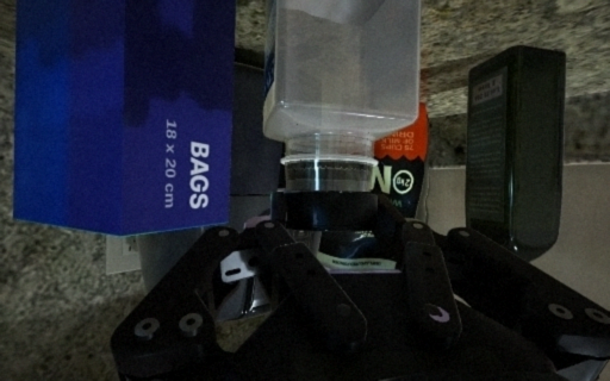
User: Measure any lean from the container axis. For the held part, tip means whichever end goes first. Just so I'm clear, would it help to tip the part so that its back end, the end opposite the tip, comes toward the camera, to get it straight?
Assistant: No
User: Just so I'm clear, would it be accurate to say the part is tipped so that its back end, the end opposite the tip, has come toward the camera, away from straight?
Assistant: Yes
